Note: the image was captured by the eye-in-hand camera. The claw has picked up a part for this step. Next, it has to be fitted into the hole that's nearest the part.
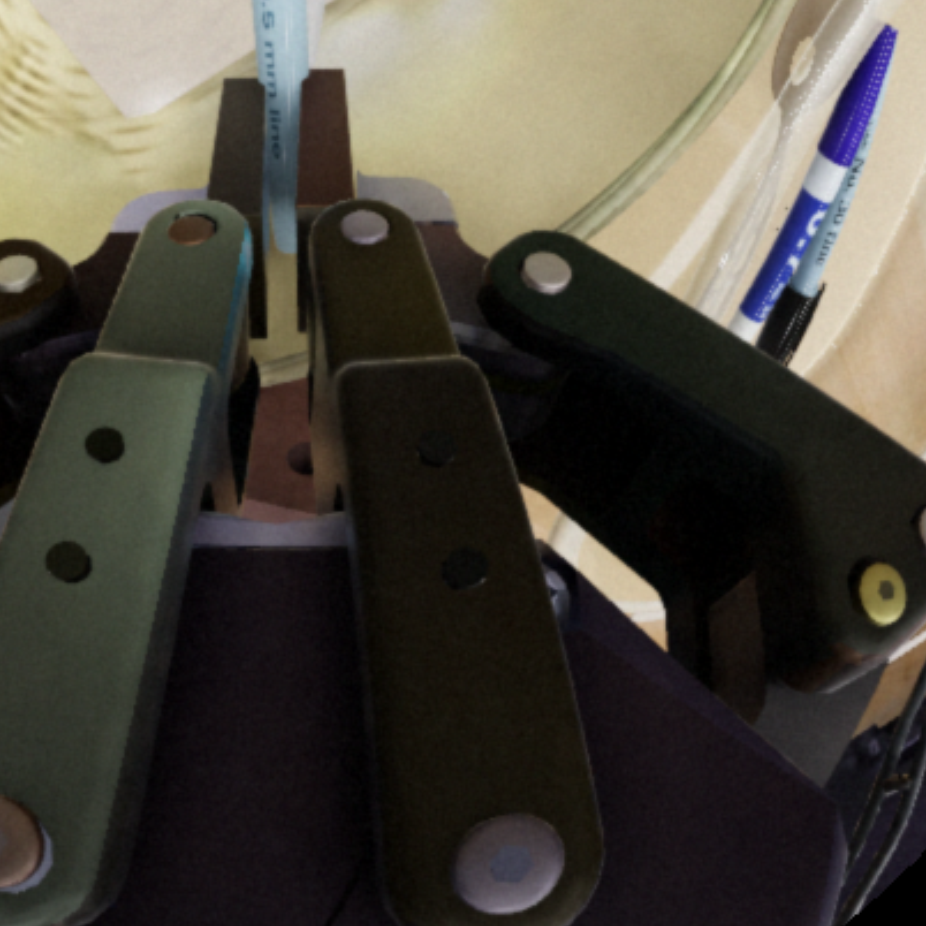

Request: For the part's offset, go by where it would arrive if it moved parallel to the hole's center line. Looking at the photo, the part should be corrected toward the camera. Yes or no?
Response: No

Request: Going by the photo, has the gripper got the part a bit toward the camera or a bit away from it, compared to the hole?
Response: A bit toward the camera, 3 mm.
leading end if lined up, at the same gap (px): [335, 243]
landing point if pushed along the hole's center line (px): [274, 463]
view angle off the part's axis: 58°

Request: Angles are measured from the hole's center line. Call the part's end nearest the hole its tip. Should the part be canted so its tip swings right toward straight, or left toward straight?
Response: Left

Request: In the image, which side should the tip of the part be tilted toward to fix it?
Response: Left
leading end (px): [291, 248]
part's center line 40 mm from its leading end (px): [281, 28]

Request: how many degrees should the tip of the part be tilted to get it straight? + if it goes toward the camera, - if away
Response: -3°
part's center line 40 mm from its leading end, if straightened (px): [303, 33]
